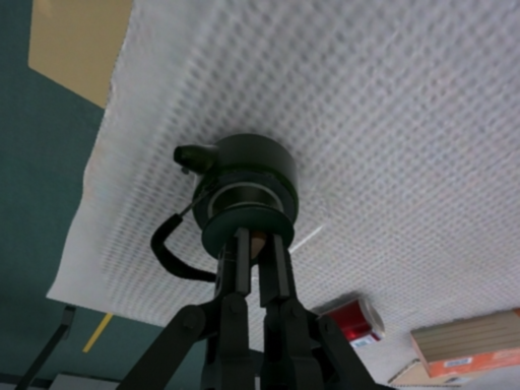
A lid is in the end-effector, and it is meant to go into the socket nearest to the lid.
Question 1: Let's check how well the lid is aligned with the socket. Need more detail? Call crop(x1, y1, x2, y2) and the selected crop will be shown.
crop(170, 150, 310, 290)
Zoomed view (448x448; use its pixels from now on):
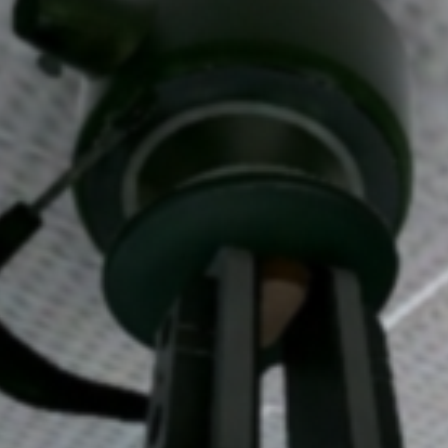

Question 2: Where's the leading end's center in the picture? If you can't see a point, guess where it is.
[250, 241]

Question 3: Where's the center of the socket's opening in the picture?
[243, 206]

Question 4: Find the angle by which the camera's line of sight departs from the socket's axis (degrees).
39.3

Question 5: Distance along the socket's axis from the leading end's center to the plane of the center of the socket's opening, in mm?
17.0 mm

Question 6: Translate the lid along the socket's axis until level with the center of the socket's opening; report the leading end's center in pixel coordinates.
[252, 193]

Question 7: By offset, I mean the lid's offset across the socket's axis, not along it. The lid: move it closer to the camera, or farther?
Farther

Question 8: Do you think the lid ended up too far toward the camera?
Yes

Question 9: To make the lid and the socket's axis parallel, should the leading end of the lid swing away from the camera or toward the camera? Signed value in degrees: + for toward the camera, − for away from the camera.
-5.8

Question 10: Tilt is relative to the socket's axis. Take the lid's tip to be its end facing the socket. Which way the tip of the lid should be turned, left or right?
It should be turned to the right.

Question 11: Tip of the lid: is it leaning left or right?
Left.

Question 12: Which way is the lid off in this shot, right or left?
It's off to the right.

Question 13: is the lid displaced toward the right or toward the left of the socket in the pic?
toward the right
